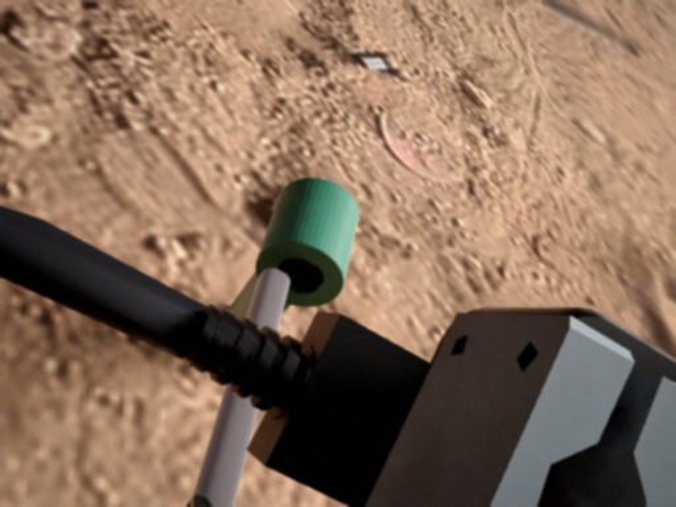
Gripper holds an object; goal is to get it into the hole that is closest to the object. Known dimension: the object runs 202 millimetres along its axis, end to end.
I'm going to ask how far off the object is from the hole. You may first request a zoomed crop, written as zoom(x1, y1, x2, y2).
zoom(200, 190, 360, 350)
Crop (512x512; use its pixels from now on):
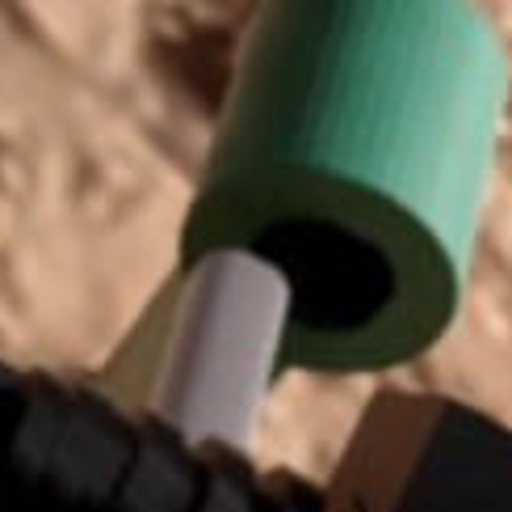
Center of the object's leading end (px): [238, 288]
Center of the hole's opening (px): [317, 276]
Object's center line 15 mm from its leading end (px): [208, 395]
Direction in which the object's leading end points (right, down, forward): [0.12, -0.64, 0.76]
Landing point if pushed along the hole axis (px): [254, 233]

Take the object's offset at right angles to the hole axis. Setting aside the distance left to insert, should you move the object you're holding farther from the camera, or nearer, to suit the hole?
Farther

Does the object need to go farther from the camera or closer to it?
Farther from the camera, by 3.3 mm.

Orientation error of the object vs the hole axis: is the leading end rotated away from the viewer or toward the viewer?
Away

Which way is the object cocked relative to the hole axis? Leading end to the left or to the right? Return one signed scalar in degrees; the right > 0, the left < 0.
-1
